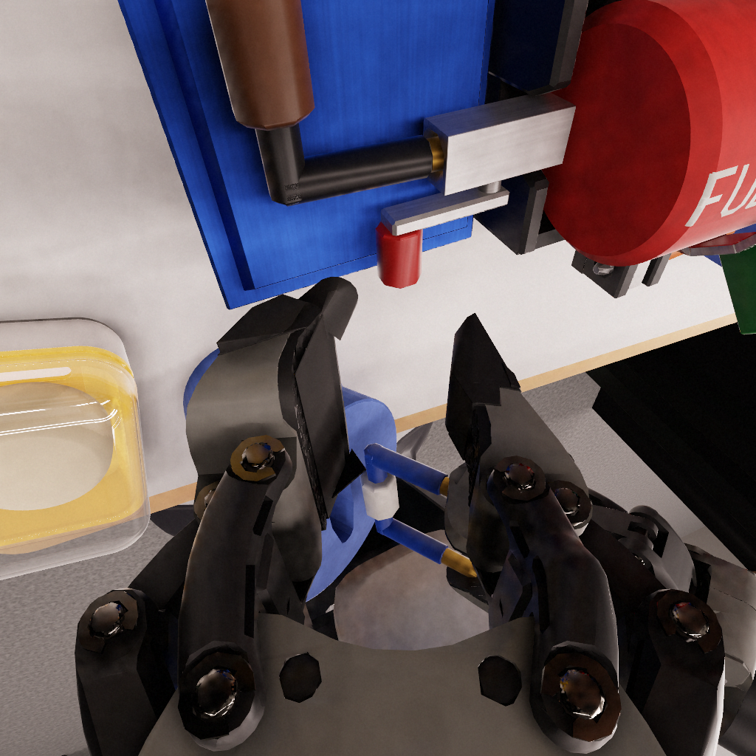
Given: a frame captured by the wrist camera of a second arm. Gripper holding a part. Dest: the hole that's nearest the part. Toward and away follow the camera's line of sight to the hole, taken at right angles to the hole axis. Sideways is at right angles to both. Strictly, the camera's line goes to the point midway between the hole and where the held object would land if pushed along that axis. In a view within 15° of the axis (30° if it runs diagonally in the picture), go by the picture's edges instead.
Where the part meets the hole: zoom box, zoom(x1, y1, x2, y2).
zoom(270, 310, 530, 570)
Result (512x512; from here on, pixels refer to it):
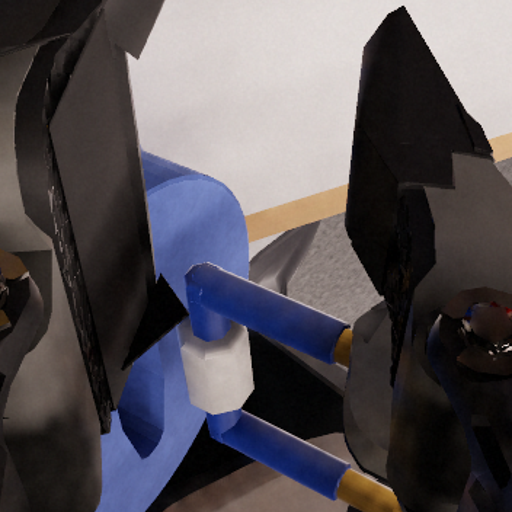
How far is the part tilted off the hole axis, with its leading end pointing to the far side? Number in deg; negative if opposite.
0
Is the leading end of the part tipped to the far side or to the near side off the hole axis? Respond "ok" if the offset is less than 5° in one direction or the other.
ok
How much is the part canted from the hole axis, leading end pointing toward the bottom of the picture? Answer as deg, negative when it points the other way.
0
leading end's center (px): (188, 345)
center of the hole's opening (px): (138, 378)
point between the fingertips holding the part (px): (337, 413)
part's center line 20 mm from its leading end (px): (250, 375)
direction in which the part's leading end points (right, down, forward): [-0.83, -0.29, 0.47]
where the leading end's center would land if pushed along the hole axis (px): (157, 330)
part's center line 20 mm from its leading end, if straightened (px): (250, 375)
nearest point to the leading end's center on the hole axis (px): (168, 394)
